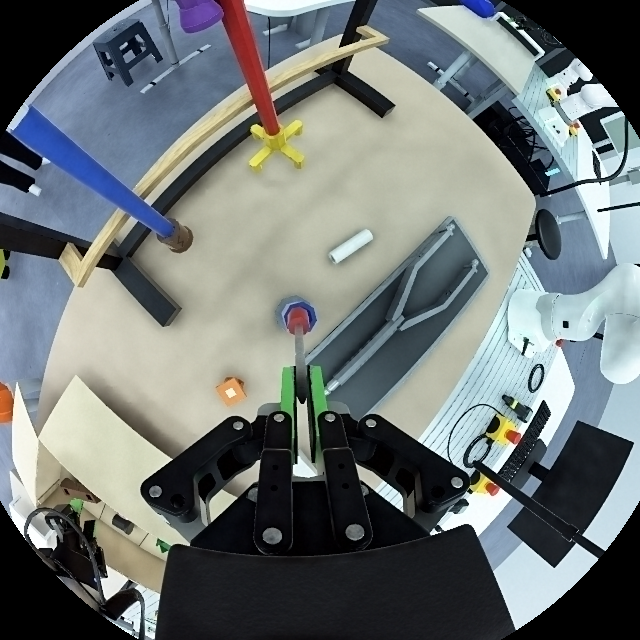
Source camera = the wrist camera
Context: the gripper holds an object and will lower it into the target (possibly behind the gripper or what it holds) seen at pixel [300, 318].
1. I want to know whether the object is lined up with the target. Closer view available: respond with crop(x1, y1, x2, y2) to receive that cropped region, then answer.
crop(240, 270, 340, 370)
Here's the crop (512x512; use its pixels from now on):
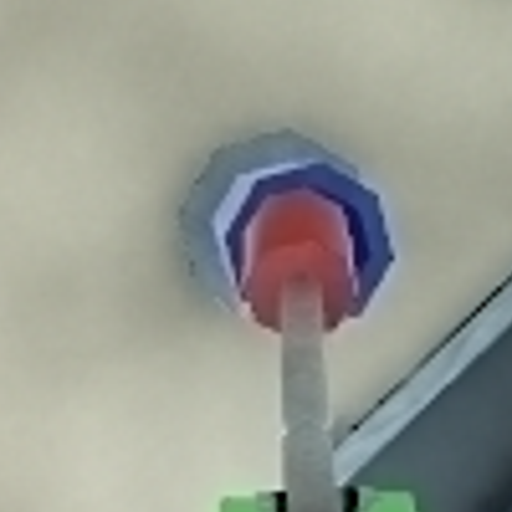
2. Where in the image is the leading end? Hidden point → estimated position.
(298, 235)
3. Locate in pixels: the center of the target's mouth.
(309, 247)
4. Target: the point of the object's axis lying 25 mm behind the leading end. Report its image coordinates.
(301, 303)
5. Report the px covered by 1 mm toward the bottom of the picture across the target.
5.4
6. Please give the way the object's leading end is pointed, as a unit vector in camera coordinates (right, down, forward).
[-0.09, -0.46, 0.88]
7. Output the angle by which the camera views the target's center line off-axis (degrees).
6.8
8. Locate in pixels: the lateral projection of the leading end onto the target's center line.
(313, 249)
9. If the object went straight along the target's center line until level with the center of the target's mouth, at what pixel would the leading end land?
(295, 234)
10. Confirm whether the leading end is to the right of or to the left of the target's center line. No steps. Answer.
Left
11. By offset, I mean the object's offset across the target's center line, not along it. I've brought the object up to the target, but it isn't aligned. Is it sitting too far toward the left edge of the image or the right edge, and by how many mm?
The left edge, 2.7 mm
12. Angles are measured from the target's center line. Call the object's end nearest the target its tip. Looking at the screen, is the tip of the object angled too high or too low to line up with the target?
Too high
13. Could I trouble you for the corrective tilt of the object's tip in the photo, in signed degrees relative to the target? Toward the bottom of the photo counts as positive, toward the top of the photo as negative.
+23.4°
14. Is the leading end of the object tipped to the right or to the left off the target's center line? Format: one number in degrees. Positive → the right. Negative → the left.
4.0
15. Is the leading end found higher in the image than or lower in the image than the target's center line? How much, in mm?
2.5 mm higher
